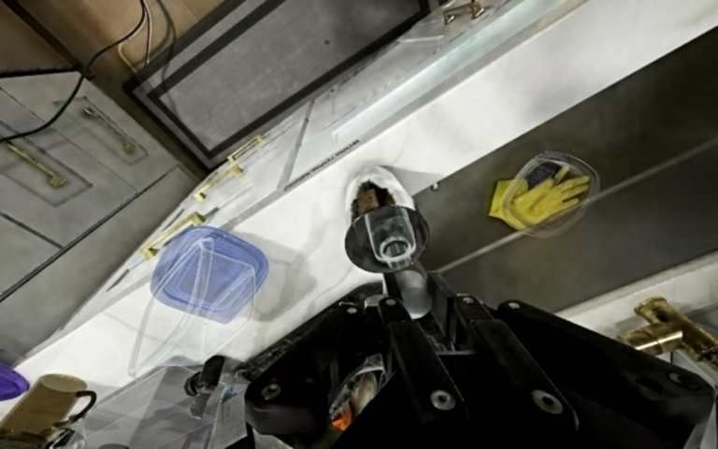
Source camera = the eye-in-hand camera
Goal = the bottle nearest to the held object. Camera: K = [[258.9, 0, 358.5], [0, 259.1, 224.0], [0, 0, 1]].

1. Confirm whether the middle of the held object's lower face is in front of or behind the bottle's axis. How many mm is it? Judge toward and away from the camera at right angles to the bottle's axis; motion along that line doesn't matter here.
behind, 0.7 mm
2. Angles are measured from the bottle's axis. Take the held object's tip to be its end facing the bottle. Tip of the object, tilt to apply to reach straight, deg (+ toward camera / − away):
14°
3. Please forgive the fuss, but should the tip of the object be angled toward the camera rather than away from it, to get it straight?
Yes
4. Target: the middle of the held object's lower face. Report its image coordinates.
(407,285)
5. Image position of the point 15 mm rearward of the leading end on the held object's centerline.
(412,299)
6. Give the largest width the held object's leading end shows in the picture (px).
35 px
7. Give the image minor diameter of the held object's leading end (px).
29 px
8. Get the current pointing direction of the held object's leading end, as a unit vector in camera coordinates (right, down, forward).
[-0.02, -0.35, 0.94]
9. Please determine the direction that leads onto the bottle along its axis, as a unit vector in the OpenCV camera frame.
[-0.09, -0.56, 0.82]
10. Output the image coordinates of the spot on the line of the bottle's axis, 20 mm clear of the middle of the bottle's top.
(405,281)
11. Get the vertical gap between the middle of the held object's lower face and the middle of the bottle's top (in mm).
22.8 mm
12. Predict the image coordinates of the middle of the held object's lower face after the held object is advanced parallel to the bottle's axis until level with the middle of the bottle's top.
(399,261)
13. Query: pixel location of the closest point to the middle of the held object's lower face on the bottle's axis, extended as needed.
(406,284)
